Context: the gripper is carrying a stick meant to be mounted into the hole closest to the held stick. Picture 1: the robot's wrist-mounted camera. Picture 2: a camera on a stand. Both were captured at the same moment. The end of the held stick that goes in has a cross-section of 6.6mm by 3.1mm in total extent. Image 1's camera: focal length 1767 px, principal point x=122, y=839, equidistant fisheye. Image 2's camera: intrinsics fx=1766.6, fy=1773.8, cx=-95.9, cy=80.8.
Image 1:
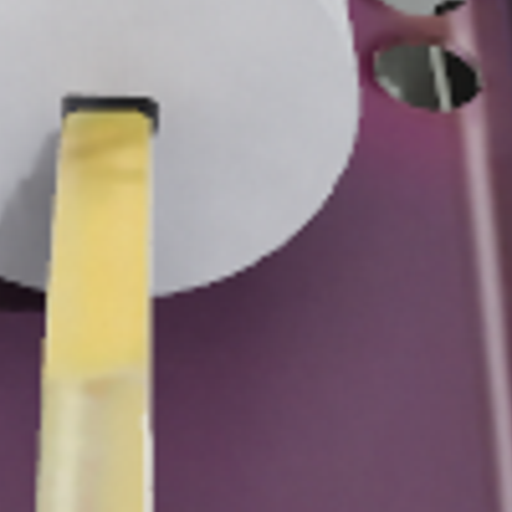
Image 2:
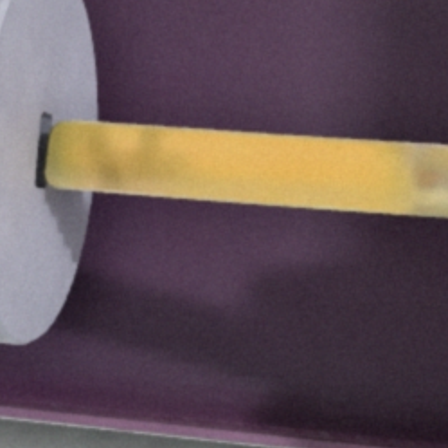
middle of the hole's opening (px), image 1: x=110, y=116
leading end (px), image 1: x=106, y=124
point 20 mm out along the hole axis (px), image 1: x=106, y=283
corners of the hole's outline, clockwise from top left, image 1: x=62, y=93, x=160, y=98, x=157, y=138, x=60, y=133
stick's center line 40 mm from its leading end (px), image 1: x=99, y=452
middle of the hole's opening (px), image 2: x=43, y=150
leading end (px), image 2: x=49, y=154
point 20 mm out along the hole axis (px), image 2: x=250, y=164
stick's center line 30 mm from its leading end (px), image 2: x=358, y=173
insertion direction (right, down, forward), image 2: [-0.92, -0.05, 0.38]
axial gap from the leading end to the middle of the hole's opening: 0.0004 m
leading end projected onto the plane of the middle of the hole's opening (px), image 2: x=44, y=153
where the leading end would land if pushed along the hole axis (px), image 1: x=106, y=121

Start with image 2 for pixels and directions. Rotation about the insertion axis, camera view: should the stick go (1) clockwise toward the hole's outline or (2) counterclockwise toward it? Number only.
1

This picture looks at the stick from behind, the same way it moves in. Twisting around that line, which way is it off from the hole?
Counterclockwise.

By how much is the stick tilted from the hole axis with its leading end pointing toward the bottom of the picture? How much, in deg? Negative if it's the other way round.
0.5

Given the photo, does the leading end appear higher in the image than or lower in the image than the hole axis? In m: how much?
lower, 0.0003 m

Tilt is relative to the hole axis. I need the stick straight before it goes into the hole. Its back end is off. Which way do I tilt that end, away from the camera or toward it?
Away from the camera.

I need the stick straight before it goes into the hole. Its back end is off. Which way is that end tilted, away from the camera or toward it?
Toward the camera.

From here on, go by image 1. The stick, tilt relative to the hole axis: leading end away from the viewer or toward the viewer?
away

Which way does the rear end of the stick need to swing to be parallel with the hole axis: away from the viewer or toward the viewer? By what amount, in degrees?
away, 6.6 degrees
